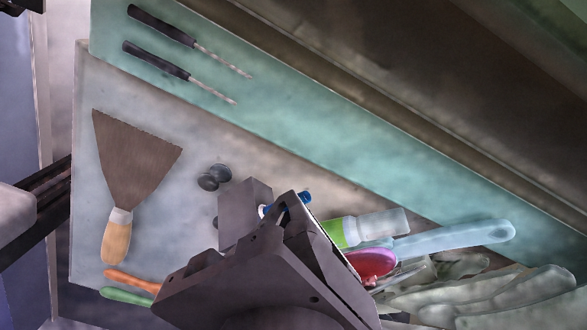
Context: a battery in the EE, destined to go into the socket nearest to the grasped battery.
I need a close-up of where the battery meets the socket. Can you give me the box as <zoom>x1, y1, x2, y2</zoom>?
<zoom>210, 170, 310, 270</zoom>
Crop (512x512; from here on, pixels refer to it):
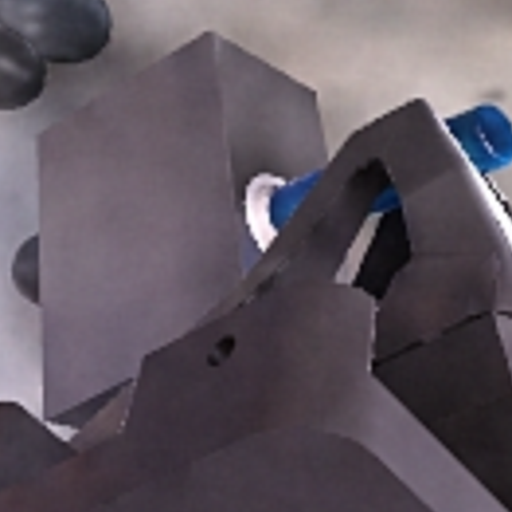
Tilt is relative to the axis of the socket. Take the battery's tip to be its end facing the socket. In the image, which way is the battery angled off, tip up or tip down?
Tip up
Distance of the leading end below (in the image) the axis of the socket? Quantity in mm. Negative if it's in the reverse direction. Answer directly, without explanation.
-1.2
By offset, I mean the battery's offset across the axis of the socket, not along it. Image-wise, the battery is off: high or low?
High
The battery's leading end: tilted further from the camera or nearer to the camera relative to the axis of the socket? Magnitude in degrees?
further, 8°
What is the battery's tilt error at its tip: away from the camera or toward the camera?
The tip is off by 8° away from the camera.
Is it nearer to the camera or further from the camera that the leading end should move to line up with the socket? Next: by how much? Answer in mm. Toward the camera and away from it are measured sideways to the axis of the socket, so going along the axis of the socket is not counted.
further, 1.4 mm
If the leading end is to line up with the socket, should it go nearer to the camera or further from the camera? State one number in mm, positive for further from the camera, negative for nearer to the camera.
1.4
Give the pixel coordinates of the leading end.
[286, 216]
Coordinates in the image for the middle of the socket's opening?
[283, 225]
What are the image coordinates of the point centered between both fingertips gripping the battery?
[413, 146]
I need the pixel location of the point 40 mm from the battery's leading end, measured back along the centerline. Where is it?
[484, 138]
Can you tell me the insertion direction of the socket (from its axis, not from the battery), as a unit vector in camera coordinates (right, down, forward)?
[-0.82, 0.48, 0.32]
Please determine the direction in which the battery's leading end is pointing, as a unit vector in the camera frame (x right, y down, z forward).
[-0.80, 0.38, 0.46]
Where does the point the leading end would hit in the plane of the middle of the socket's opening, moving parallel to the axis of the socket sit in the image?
[277, 221]
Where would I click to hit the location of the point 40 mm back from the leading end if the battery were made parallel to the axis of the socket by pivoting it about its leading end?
[486, 109]
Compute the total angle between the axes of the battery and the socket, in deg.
10°
